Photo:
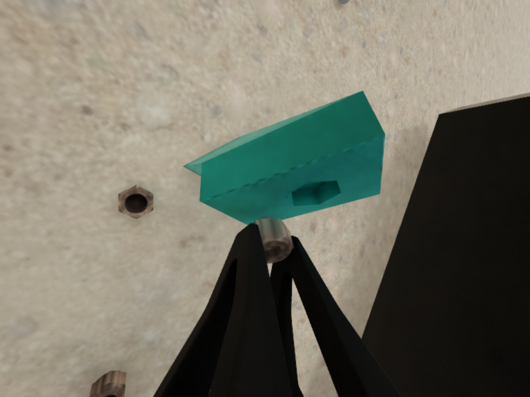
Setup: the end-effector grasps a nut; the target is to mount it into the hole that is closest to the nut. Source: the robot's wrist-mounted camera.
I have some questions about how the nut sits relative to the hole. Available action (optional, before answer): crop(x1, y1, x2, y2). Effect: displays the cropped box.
crop(110, 80, 380, 350)
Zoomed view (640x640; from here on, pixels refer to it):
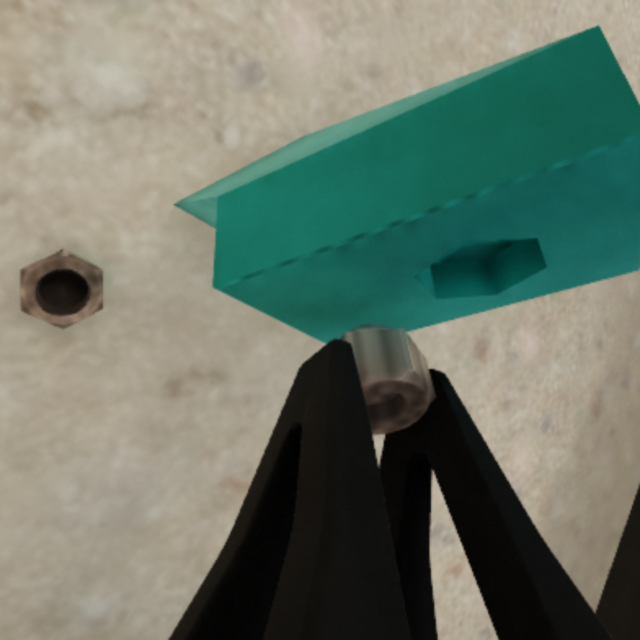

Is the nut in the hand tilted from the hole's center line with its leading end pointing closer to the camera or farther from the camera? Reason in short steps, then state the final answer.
If it were straight, the nut would be seen about 71° from end-on
It's seen about 51° from end-on
Its back end leans 71 - 51 = 20° closer to the camera, so its leading end points farther from the camera
Answer: farther

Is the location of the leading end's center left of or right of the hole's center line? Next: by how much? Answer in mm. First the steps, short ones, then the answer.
Leading end at [369, 344], hole at [481, 271]
Gap along the axis ≈ 10.6 mm
Pushed straight in, it lands at [364, 298]
Its miss has a component of 119.7 px left
Scale that way ≈ 4.72 px/mm
Offset = 119.7 / 4.72 = 25.4 mm
Answer: left, 25.4 mm

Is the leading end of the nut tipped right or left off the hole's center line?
left

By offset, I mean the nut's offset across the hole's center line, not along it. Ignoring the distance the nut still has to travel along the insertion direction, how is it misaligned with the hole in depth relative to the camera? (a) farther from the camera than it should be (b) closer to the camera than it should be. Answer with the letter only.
a

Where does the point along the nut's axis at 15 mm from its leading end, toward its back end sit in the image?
[379, 407]

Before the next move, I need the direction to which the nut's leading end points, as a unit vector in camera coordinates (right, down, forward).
[-0.12, -0.67, 0.73]

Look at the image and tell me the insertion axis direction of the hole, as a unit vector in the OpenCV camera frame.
[-0.10, -0.89, 0.45]
